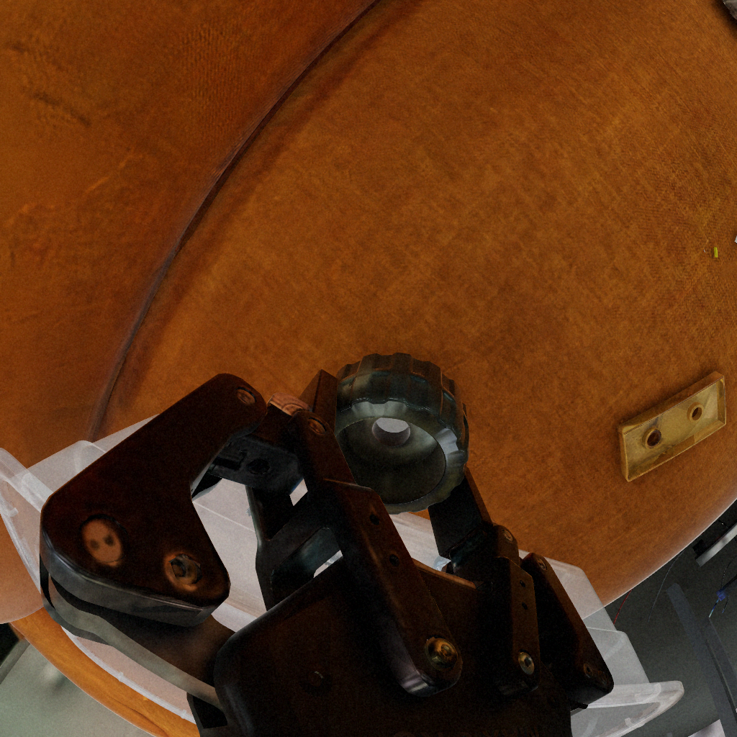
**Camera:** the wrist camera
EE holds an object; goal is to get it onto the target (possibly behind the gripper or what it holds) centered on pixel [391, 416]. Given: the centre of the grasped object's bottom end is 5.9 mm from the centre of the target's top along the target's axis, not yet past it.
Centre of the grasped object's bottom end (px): [393, 417]

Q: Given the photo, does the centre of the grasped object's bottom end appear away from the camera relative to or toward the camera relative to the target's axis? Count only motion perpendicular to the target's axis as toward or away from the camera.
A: Toward

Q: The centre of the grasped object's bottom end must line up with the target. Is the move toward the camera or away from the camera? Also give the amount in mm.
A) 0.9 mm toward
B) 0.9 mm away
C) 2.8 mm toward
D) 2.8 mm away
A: D

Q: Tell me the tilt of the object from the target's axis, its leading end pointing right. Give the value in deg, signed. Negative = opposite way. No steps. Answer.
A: 0
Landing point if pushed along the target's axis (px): [394, 410]
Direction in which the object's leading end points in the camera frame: [0.14, -0.47, 0.87]
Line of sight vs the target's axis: 28°

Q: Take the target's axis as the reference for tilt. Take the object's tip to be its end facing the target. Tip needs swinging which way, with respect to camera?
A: Away from the camera.
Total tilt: 8°
